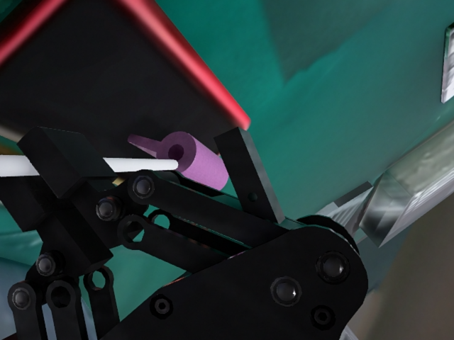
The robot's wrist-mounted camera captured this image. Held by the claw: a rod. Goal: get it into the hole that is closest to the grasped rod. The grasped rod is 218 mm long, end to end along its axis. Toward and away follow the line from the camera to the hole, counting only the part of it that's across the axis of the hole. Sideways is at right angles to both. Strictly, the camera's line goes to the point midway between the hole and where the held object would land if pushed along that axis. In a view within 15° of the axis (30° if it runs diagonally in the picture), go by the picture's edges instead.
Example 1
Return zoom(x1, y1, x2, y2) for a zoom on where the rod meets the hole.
zoom(130, 110, 230, 210)
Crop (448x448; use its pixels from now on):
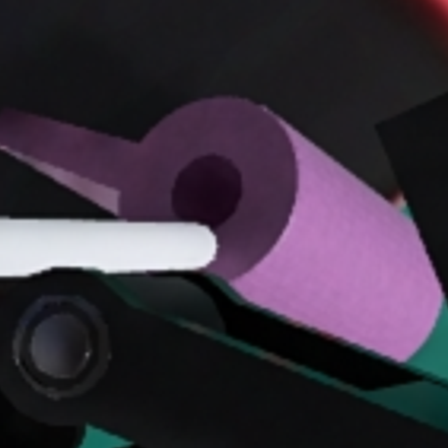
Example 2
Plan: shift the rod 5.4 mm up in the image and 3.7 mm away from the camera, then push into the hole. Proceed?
Not yet. Tilt the rod's rear end 9° up in the image and 18° away from the camera, pivoting on its leading end. Then make that move, and guide it straight in.
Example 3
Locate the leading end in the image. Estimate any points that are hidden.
(197, 246)
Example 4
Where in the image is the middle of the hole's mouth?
(206, 192)
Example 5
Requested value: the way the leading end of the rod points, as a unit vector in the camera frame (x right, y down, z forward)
[0.20, -0.01, 0.98]
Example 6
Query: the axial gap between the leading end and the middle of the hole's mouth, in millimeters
1.6 mm
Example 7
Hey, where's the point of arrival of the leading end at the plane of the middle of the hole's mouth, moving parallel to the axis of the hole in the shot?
(204, 250)
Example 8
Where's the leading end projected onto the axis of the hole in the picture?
(199, 187)
